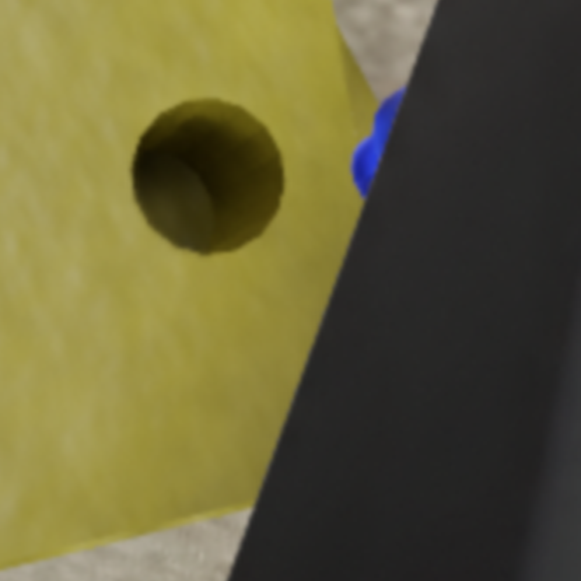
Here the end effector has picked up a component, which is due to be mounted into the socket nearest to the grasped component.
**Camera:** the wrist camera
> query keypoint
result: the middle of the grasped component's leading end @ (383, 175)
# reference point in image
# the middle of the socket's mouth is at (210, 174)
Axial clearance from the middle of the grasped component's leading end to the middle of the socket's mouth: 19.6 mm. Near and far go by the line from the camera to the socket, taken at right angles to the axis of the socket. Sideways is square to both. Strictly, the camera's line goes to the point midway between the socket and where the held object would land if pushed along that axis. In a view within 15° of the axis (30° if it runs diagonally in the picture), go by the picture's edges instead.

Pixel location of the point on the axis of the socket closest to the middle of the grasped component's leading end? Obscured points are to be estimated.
(288, 120)
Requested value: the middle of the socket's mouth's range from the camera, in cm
13.4 cm
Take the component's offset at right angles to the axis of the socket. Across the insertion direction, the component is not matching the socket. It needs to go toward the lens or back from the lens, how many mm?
Toward the lens, 4.8 mm.
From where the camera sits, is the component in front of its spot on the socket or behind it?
behind
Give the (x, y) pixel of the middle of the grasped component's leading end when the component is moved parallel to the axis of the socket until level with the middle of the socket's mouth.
(295, 222)
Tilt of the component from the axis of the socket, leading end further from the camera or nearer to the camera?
Nearer
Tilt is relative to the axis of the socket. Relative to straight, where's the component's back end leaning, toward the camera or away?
It's leaning away from the camera.
